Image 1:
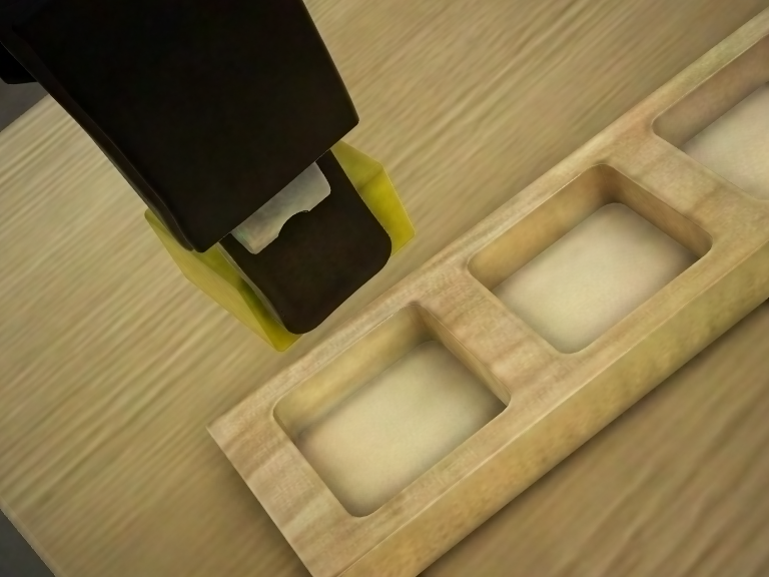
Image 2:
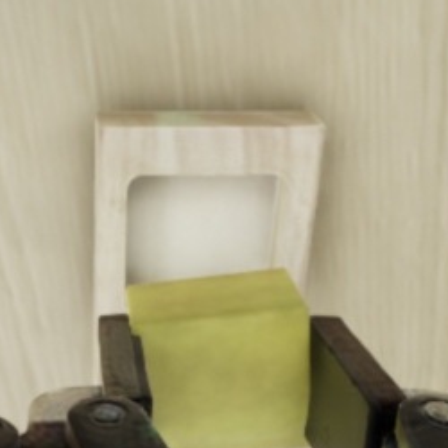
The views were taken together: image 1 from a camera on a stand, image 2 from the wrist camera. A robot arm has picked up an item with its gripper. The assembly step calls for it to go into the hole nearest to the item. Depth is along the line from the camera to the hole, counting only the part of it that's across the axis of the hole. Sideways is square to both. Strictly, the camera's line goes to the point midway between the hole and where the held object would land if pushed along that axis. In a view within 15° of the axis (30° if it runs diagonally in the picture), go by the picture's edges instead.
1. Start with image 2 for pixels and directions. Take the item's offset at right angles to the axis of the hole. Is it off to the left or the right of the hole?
left
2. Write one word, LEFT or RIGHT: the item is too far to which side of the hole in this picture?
LEFT
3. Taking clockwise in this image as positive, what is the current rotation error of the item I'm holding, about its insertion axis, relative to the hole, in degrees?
-8°
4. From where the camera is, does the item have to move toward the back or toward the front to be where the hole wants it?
back
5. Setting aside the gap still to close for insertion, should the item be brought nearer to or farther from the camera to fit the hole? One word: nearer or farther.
farther
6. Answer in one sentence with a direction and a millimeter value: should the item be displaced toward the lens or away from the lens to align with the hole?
It should be displaced 4 mm away from the lens.
